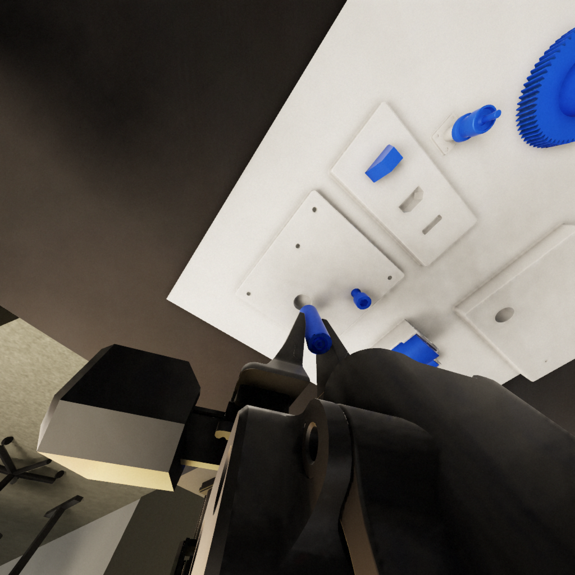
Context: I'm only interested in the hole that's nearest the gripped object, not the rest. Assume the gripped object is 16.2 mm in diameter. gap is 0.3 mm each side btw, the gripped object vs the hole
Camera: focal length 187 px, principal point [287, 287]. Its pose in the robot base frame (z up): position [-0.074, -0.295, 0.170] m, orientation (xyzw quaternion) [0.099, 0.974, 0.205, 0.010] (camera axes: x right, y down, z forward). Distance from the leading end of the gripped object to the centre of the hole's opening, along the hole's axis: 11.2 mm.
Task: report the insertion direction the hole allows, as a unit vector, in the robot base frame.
[0.00, 0.00, -1.00]
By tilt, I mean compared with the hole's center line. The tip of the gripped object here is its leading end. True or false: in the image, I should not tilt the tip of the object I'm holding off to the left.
True
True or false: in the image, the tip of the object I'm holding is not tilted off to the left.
False
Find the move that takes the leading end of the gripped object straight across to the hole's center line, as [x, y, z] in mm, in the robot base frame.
[2.9, -5.3, 0.0]
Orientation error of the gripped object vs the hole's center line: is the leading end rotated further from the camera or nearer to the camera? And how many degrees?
6.7° further
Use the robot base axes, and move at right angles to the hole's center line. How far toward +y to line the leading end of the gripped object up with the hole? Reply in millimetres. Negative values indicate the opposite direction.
-5.3
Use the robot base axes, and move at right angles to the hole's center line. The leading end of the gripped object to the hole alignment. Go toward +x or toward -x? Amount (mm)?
2.9 mm +x
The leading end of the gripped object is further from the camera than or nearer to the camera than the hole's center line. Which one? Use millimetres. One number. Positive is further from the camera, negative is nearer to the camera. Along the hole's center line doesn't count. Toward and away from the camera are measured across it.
+5.4
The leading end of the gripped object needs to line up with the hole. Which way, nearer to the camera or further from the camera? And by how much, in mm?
5.4 mm nearer
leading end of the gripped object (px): [308, 313]
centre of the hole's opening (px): [302, 302]
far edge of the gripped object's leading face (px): [310, 321]
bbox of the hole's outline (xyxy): [293, 294, 312, 310]
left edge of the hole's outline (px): [293, 304]
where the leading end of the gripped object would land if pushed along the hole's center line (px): [306, 306]
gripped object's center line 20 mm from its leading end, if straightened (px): [311, 326]
